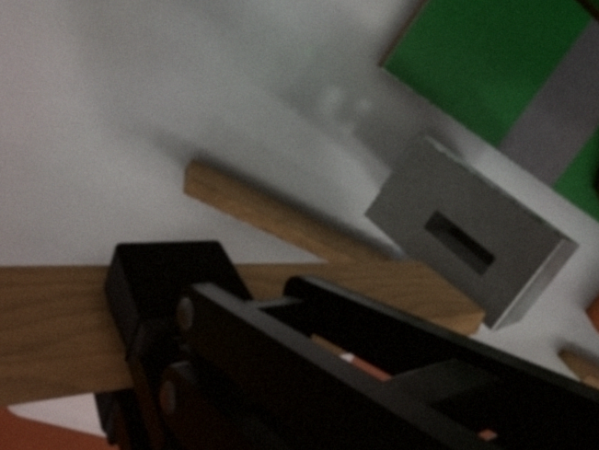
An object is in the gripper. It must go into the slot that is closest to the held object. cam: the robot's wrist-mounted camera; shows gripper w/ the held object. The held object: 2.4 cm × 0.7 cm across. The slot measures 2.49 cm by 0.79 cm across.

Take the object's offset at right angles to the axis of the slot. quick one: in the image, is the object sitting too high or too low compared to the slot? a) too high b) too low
b
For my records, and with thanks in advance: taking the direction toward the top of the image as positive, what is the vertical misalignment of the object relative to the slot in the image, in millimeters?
-15.4 mm
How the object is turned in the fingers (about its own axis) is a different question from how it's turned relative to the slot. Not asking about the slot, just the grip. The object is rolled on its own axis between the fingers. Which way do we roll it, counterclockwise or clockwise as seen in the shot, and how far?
Clockwise, 9°
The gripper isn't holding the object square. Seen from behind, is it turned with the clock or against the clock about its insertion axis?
It's turned against the clock.
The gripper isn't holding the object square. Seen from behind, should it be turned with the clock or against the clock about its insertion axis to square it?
It should be turned with the clock.
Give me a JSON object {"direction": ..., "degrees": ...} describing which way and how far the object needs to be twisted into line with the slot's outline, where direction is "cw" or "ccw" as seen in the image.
{"direction": "cw", "degrees": 10}
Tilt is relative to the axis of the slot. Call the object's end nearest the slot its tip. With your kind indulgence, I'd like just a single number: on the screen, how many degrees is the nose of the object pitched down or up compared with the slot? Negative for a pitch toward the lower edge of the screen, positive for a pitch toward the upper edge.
+2°
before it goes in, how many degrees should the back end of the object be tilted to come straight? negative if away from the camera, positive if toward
+21°
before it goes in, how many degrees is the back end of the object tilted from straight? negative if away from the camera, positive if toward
-21°
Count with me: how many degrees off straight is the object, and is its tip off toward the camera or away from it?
21 degrees, toward the camera.
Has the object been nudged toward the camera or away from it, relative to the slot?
Toward it
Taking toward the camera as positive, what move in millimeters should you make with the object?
-6.6 mm
